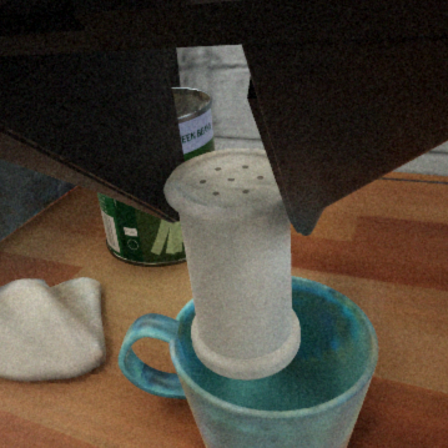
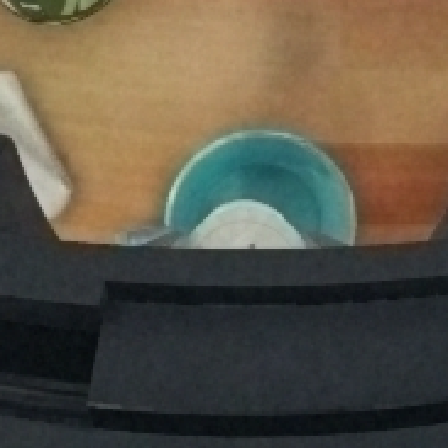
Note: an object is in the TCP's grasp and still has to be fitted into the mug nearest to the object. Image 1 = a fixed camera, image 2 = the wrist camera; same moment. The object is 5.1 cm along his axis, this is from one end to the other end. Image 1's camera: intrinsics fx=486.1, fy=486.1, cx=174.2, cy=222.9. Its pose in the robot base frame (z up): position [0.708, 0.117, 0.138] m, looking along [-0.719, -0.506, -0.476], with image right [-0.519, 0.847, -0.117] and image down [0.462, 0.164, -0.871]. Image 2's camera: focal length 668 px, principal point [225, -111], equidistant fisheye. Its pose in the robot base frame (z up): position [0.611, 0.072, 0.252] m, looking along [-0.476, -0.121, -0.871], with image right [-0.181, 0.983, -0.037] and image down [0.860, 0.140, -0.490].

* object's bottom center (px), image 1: [245, 337]
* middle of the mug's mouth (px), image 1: [269, 331]
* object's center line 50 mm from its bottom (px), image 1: [231, 180]
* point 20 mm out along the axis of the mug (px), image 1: [267, 275]
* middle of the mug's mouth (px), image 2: [260, 221]
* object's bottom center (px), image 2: [244, 247]
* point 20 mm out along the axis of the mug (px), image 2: [261, 220]
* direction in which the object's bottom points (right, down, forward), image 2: [0.03, 0.41, 0.91]
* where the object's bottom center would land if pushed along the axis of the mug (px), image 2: [244, 247]
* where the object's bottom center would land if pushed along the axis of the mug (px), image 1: [246, 347]
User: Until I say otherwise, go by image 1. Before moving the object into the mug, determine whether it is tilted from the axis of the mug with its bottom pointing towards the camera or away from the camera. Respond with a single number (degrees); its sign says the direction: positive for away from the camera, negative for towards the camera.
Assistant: 5
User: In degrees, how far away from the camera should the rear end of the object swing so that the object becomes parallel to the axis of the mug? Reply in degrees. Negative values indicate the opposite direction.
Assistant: 5
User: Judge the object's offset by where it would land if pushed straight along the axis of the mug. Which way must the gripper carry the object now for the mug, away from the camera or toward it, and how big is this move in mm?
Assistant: Away from the camera, 6.5 mm.
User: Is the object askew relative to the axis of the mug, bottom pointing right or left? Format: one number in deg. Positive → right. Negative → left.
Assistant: 1
